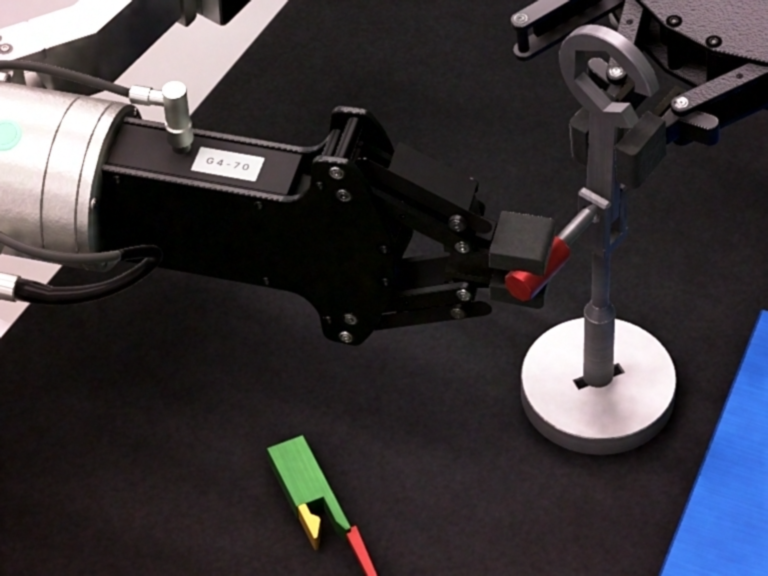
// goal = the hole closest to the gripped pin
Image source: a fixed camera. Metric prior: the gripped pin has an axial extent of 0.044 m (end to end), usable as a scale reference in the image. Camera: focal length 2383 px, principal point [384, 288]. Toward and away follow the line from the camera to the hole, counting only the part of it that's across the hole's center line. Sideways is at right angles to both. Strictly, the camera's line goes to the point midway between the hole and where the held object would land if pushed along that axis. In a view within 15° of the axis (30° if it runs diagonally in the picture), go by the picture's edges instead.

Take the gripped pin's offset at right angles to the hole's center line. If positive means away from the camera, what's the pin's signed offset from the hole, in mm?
-7.8 mm
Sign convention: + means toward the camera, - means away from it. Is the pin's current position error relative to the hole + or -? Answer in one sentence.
The error is +.
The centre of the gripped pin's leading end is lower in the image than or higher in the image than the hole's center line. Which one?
higher
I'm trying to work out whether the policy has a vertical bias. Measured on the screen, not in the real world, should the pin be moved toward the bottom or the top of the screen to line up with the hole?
Bottom
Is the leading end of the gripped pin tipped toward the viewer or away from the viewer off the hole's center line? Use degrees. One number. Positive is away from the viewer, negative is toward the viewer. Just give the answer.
4
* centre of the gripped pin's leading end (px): [595, 207]
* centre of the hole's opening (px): [591, 213]
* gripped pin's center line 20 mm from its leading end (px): [560, 243]
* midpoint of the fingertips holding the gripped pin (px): [554, 265]
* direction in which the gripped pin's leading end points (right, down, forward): [0.61, -0.61, 0.51]
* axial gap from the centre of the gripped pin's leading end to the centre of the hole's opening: 2.0 mm
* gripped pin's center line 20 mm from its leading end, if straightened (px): [557, 244]
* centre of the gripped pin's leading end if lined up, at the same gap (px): [587, 217]
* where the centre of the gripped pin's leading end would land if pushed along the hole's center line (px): [598, 203]
